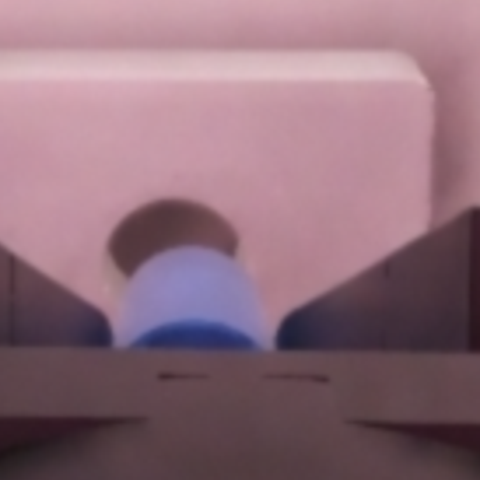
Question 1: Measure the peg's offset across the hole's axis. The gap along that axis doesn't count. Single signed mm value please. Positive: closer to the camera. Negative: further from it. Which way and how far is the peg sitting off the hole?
1.5
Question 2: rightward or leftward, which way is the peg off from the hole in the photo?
rightward
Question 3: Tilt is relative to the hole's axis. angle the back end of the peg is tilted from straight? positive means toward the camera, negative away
+12°
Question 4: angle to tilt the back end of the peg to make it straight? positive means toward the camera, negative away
-12°
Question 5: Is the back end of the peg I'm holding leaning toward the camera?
Yes.
